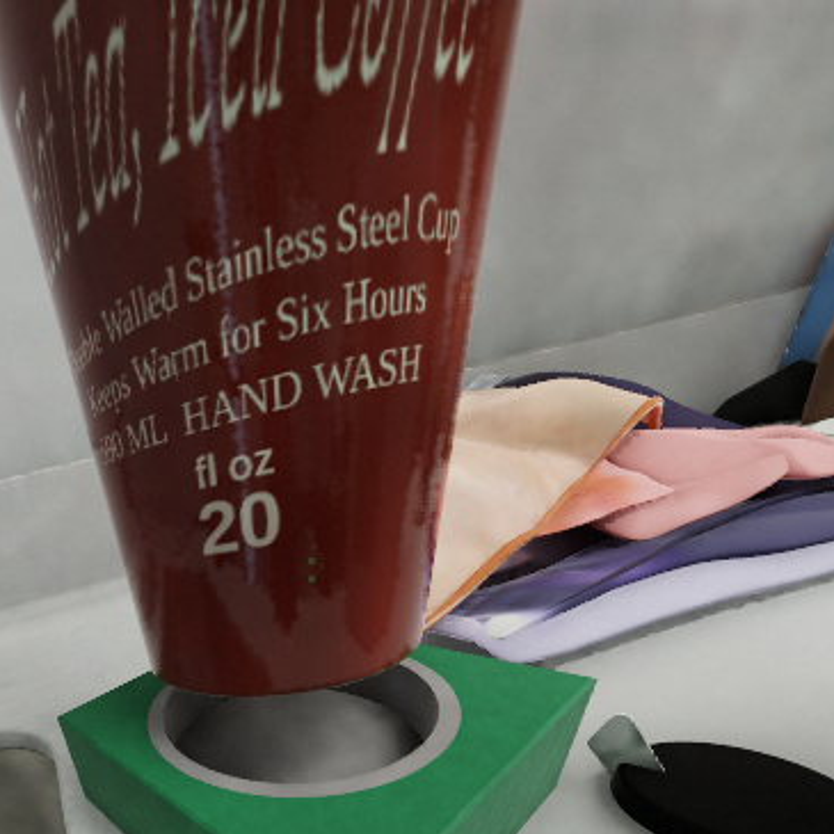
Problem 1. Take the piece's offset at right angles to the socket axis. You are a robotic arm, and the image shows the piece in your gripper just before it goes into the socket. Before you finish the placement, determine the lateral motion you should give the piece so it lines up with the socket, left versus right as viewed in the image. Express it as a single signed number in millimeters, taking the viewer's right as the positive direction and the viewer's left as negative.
+3.1 mm
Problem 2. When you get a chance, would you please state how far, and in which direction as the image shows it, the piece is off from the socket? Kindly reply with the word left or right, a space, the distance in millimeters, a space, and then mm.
left 3.1 mm
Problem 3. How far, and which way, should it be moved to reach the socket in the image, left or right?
3.1 mm right
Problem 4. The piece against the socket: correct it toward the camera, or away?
toward the camera
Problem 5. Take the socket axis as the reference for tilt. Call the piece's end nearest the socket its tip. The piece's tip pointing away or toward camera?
toward
